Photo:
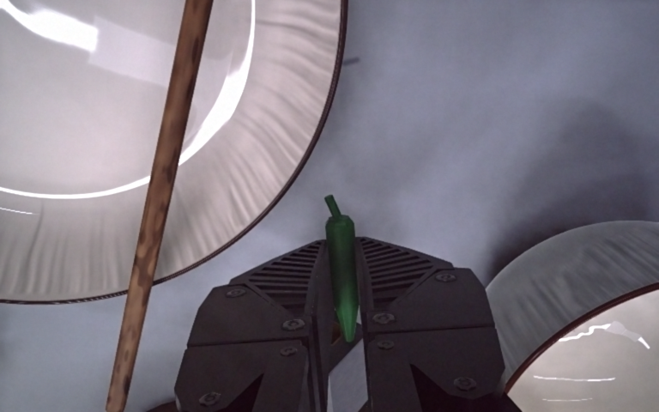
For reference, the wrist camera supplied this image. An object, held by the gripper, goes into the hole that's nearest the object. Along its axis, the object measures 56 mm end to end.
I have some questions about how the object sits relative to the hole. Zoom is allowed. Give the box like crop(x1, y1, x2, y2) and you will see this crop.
crop(280, 270, 420, 410)
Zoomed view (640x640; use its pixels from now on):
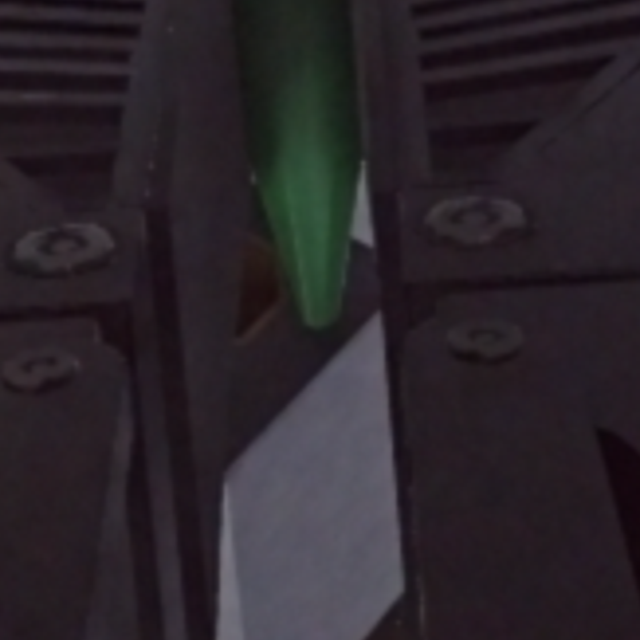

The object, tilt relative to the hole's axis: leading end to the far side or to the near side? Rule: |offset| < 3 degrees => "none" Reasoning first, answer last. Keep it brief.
Leading end at [320, 320]
20 mm back along its center line: [300, 96]
If it were straight, that would be at [305, 135]
The difference has a component of 46.3 px to the far side
At about 8.76 px/mm, that's 46.3 / 8.76 = 5.3 mm
Its rear end leans asin(5.3 / 20) = 15° that way, so its leading end points to the near side
So: Near side

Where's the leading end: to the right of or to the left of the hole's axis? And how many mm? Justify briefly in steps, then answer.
Leading end at [320, 320], hole at [203, 284]
Gap along the axis ≈ 0.8 mm
Pushed straight in, it lands at [320, 327]
Its miss has a component of 112.1 px right
Scale that way ≈ 12.03 px/mm
Offset = 112.1 / 12.03 = 9.3 mm
So: Right, 9.3 mm

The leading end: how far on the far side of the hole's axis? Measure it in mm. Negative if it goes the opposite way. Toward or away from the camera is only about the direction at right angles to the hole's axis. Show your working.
Leading end at [320, 320], hole at [203, 284]
Gap along the axis ≈ 0.8 mm
Pushed straight in, it lands at [320, 327]
Its miss has a component of 54.5 px to the near side
Scale that way ≈ 9.15 px/mm
Offset = 54.5 / 9.15 = 6.0 mm
So: -6.0
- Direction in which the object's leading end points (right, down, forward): [0.09, 0.96, 0.26]
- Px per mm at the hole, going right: 11.9
